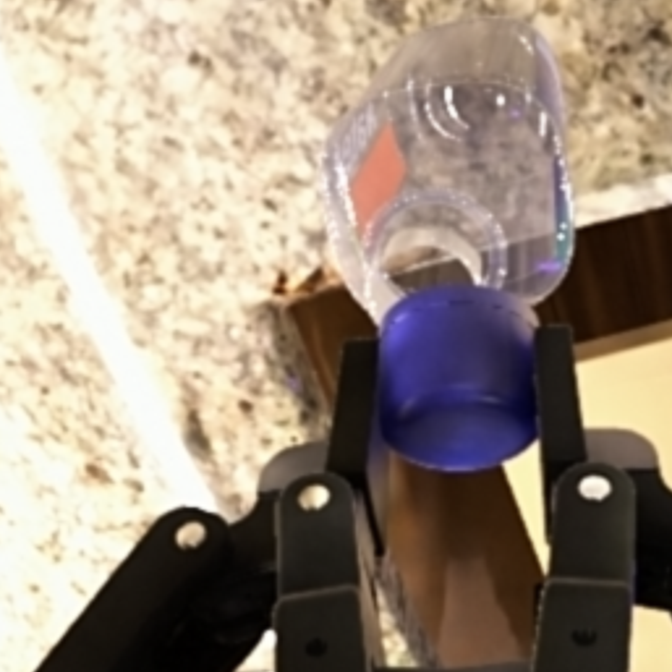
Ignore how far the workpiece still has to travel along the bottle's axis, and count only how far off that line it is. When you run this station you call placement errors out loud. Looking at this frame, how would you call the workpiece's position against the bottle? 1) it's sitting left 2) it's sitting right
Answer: 2

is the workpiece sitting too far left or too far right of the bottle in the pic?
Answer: too far right

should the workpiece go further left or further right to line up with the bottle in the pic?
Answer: further left

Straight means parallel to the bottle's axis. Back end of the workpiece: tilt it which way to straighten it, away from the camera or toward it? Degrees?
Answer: Toward the camera, 27.1°

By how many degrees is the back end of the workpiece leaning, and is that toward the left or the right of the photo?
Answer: 9.8°, toward the right.

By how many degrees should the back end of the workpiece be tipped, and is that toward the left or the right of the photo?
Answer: 9.8°, toward the left.
